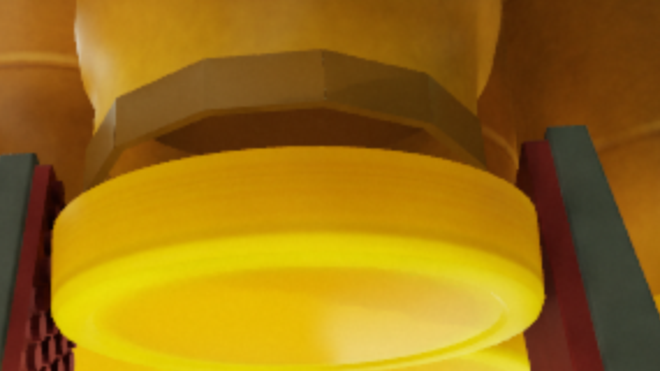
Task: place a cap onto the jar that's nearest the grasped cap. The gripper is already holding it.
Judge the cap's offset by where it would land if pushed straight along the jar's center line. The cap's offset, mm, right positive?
1 mm
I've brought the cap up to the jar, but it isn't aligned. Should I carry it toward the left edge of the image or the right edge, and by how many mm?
The left edge, 1 mm
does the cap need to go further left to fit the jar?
yes
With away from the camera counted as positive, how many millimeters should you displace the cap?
4 mm
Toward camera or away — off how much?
4 mm toward the camera.
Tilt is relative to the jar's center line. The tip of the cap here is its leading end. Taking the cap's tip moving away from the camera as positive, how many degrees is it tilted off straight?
-6°
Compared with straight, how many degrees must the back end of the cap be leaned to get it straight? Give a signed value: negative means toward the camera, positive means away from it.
-6°
